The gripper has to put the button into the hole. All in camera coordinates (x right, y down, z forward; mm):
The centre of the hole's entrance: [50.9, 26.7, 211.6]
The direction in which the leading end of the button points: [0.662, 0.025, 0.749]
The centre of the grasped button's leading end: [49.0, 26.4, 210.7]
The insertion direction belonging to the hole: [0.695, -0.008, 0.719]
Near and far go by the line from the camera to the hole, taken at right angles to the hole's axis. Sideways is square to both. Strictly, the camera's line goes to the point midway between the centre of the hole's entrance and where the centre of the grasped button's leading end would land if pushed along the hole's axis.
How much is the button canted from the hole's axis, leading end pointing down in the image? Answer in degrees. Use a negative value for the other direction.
1
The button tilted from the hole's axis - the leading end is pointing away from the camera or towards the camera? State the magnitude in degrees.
3° away
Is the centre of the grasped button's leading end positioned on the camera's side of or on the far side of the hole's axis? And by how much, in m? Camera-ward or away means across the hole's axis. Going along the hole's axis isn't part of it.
0.0006 m to the far side
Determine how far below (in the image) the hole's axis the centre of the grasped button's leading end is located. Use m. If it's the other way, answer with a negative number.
-0.0005
